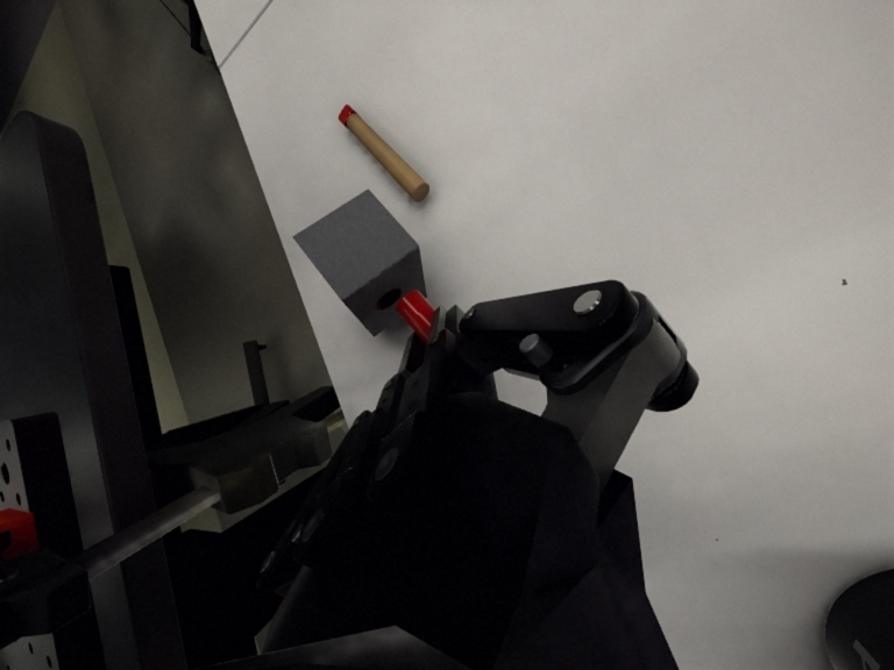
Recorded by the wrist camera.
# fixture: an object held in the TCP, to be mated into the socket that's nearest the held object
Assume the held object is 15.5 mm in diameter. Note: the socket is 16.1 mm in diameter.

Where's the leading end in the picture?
[407, 300]
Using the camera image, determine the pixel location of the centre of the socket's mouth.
[388, 299]
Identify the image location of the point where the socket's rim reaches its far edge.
[393, 303]
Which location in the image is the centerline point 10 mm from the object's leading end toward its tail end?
[419, 313]
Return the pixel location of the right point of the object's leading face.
[418, 290]
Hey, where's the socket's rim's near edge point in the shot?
[384, 294]
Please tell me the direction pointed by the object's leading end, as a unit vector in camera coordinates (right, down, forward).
[-0.64, -0.75, 0.16]
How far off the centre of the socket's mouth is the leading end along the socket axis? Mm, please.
8.0 mm
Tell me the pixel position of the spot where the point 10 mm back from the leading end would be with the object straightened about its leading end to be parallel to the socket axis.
[418, 313]
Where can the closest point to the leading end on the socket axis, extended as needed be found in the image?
[397, 310]
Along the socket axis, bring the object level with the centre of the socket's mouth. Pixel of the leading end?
[398, 289]
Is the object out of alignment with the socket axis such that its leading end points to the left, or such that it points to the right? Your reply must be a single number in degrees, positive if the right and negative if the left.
-1
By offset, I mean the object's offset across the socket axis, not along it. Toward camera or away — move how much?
2.6 mm away from the camera.
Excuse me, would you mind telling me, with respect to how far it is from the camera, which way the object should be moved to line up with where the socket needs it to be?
Farther from the camera
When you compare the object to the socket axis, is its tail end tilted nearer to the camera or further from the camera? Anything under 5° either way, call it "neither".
neither
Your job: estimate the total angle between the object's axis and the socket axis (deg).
3
